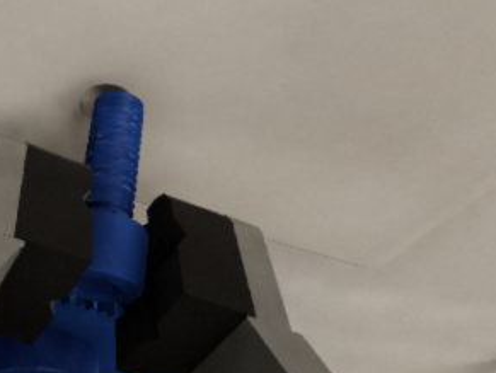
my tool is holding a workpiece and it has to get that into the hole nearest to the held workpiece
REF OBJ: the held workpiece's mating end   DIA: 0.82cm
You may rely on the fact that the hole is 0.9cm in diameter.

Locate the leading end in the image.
(119, 105)

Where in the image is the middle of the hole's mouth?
(106, 104)

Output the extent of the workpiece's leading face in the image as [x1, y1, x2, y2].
[94, 91, 144, 119]

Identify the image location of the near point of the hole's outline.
(105, 84)

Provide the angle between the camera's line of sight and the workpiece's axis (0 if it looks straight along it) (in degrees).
57°

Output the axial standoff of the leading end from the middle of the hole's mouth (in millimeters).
4 mm

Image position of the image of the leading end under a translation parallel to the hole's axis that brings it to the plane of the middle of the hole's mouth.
(118, 89)

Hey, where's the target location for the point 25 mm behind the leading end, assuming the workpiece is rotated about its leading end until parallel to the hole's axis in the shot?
(126, 245)

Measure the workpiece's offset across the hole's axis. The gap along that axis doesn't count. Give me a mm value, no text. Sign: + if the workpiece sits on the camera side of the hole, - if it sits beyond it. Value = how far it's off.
3

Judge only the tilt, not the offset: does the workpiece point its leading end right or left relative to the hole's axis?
right

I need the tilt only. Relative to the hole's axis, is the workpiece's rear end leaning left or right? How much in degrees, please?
left, 9°

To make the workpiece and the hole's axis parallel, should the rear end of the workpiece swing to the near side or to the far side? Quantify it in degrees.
near side, 11°

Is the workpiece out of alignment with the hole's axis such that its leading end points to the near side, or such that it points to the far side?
near side
